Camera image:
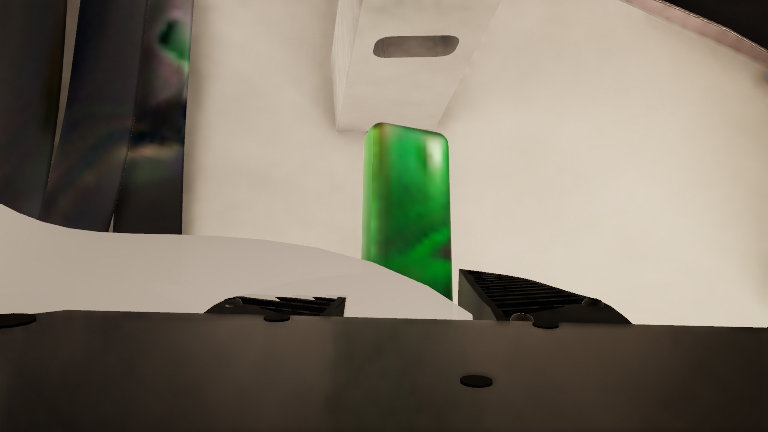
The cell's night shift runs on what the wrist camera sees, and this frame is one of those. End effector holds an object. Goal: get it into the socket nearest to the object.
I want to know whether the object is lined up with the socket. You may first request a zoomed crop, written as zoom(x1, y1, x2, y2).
zoom(240, 0, 580, 340)
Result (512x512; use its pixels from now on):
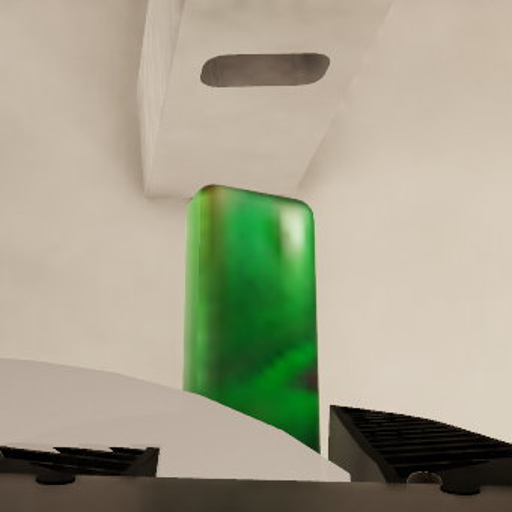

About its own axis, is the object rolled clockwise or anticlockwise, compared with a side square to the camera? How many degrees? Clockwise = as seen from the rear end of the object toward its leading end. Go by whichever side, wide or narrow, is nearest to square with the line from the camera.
19.3° clockwise

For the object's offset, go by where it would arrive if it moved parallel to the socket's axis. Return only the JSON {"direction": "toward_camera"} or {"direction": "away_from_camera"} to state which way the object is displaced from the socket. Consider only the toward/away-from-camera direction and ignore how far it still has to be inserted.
{"direction": "away_from_camera"}

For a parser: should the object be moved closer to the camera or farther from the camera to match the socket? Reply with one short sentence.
It should be moved closer to the camera.

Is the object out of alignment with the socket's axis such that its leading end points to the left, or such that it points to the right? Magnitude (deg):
6.1° right

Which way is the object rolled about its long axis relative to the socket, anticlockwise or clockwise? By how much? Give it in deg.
10.6° clockwise

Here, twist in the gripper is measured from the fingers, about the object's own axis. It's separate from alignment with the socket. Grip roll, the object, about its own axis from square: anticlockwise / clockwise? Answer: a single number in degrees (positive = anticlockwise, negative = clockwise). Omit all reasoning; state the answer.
-20.4

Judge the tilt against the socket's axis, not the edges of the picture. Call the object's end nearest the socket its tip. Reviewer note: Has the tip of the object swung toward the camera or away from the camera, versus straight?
The tip has swung 8.1° away from the camera.

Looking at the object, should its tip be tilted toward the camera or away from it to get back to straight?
toward
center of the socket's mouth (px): [264, 70]
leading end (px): [250, 198]
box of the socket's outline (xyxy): [200, 53, 330, 87]
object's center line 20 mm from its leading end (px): [249, 298]
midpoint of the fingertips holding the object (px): [256, 490]
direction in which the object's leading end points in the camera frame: [0.03, -0.92, 0.38]
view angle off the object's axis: 60.8°
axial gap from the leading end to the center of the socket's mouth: 24 mm
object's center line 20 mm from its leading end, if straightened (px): [262, 303]
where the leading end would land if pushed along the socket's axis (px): [237, 81]
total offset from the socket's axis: 6 mm
